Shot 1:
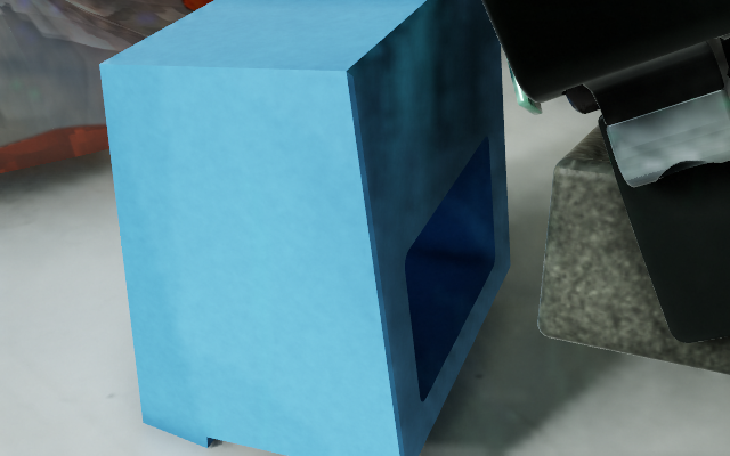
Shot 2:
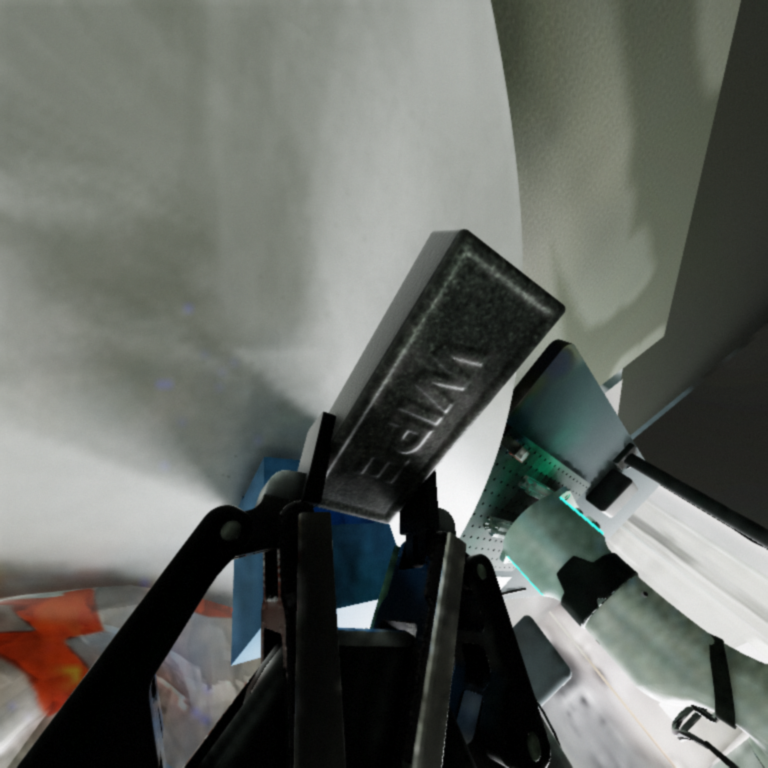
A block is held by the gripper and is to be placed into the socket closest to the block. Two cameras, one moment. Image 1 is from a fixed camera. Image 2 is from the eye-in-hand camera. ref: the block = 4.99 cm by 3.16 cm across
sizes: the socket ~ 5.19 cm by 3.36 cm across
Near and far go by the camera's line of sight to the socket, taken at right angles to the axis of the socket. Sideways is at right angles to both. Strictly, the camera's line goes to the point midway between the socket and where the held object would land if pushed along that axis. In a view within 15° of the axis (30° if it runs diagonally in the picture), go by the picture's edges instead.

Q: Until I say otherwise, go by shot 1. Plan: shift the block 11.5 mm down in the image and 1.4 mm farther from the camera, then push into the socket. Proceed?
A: No. Swing the block's tail end 3 degrees up in the image, pivoting on its leading end. Turn it 14 degrees counterclockwise, as seen from its tail end. Then make that move, and guide it straight in.

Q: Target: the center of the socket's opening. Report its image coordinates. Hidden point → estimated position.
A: (457, 260)

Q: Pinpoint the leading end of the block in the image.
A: (572, 213)

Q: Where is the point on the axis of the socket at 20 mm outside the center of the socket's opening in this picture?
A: (555, 272)

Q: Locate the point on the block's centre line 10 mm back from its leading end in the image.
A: (626, 221)

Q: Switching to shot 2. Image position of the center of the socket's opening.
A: (332, 497)

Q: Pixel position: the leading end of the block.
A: (345, 489)

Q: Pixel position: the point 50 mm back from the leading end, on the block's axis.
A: (393, 418)

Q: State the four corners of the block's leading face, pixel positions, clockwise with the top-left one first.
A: (303, 455), (381, 479), (389, 526), (295, 503)

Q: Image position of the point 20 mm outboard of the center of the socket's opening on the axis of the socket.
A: (347, 476)

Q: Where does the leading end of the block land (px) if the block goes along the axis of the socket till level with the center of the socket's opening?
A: (327, 513)

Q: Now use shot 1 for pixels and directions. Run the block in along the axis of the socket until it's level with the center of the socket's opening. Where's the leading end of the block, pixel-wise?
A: (461, 203)

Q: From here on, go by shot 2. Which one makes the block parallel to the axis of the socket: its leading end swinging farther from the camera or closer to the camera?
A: Farther

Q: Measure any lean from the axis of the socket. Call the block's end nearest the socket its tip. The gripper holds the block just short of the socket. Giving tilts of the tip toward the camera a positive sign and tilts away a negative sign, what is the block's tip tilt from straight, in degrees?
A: +3°
